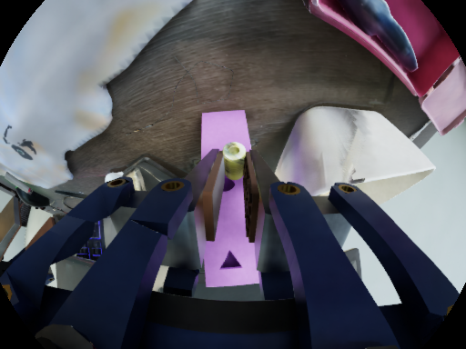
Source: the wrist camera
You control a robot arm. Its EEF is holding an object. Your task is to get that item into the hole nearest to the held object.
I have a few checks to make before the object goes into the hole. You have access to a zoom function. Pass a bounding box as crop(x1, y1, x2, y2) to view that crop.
crop(190, 110, 290, 210)
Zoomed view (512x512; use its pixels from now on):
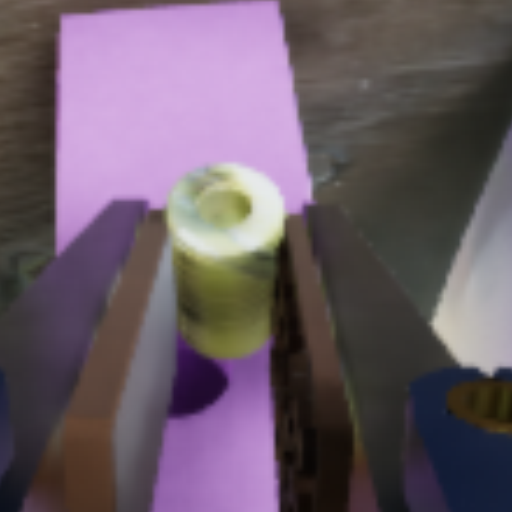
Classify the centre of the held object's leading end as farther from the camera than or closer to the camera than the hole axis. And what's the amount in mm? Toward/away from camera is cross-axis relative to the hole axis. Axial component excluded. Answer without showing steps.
farther, 2 mm
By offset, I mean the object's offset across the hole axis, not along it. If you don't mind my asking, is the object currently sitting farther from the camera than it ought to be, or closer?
farther
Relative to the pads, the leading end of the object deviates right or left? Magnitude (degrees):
0 deg
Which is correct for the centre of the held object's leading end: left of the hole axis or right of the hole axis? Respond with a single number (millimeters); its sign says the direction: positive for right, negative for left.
7
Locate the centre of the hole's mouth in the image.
[173, 361]
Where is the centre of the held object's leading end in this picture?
[225, 318]
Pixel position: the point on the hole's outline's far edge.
[170, 306]
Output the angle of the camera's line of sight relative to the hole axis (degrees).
24 deg
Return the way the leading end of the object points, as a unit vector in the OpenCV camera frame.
[0.01, 0.51, 0.86]
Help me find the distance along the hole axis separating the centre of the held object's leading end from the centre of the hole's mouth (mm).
8 mm
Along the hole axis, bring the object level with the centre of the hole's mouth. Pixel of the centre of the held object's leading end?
[225, 345]
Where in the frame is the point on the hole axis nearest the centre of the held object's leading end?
[170, 334]
